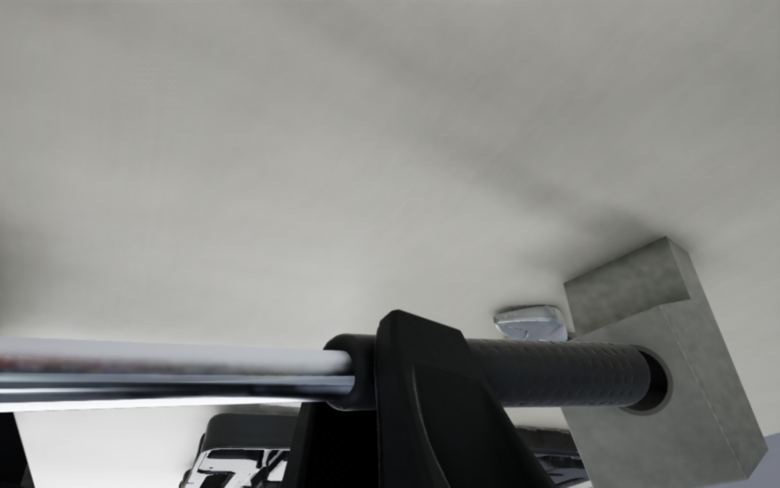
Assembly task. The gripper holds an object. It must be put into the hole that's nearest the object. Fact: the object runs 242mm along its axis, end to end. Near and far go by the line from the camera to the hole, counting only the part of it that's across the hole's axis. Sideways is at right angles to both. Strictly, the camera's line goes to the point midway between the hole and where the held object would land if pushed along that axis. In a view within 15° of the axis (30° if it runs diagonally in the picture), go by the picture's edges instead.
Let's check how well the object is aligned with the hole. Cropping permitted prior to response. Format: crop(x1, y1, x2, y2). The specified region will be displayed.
crop(500, 270, 710, 480)
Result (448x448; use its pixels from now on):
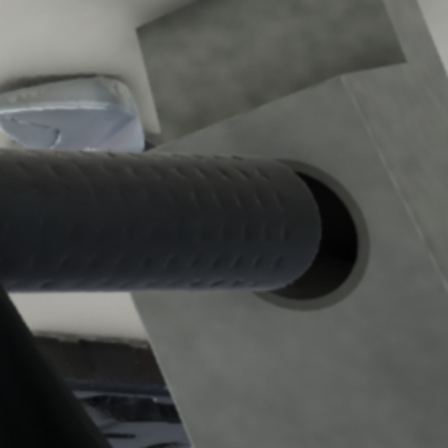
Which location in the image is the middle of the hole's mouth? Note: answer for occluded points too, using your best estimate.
(289, 234)
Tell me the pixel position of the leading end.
(258, 222)
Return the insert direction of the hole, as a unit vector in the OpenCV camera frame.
[0.68, 0.02, 0.74]
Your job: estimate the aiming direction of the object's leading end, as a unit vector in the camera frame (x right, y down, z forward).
[0.73, 0.16, 0.66]
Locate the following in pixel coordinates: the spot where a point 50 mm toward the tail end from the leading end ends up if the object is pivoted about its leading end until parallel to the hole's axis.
(127, 275)
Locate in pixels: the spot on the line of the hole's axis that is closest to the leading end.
(254, 250)
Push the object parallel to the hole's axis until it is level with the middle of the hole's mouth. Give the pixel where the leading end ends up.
(293, 208)
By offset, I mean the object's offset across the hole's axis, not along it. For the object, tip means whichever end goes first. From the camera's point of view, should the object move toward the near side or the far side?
Toward the far side.
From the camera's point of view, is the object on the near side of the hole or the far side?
The near side.
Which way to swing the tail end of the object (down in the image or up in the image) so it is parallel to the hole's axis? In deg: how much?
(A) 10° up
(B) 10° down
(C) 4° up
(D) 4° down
B
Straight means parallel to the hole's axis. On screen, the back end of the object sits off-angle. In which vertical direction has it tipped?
Up
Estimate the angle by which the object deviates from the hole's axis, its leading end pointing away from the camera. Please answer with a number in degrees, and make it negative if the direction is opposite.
0
